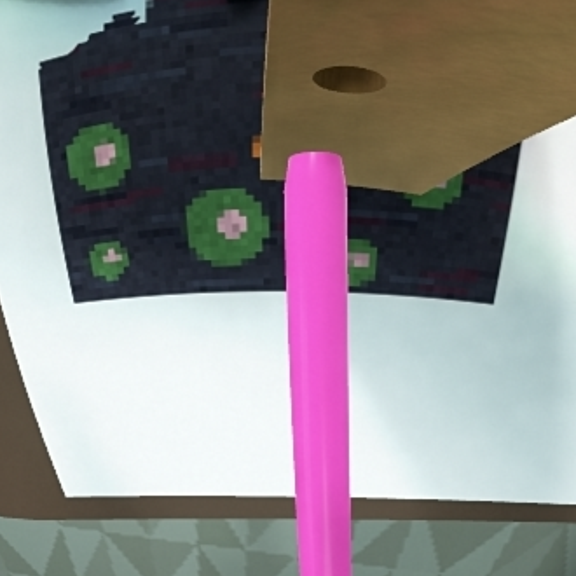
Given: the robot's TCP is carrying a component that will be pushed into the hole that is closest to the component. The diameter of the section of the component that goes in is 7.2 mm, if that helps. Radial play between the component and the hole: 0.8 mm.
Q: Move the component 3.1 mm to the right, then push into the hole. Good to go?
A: No. Swing the component's tail end 5 deg to the left, pivoting on its leading end. Then make that move, and push it straight in.
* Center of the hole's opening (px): (349, 80)
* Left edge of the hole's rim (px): (312, 78)
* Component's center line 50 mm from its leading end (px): (324, 544)
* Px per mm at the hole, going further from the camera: 3.1
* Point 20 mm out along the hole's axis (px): (336, 230)
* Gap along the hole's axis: 11.1 mm
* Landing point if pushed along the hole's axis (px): (322, 78)
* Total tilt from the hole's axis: 5 deg
